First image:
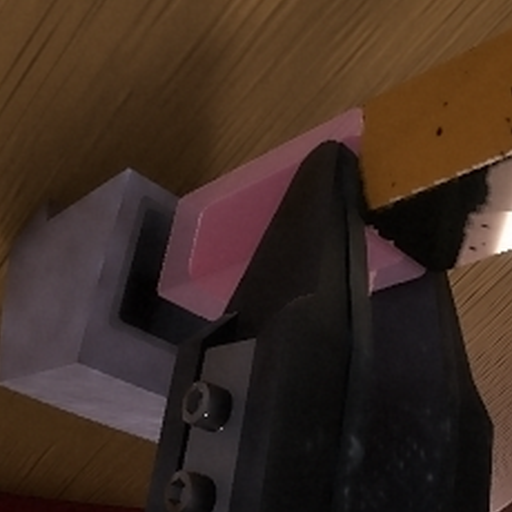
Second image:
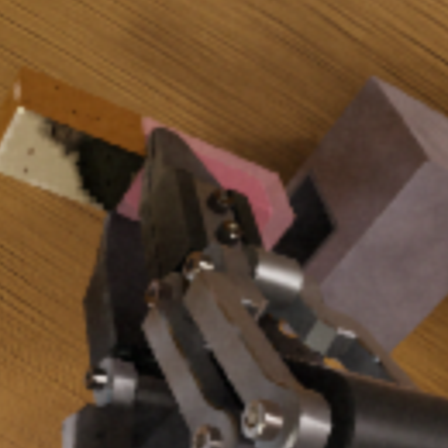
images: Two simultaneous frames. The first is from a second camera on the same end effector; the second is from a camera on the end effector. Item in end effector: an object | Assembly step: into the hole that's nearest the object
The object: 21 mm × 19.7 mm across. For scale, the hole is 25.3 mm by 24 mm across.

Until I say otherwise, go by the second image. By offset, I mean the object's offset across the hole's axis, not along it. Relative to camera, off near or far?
Far
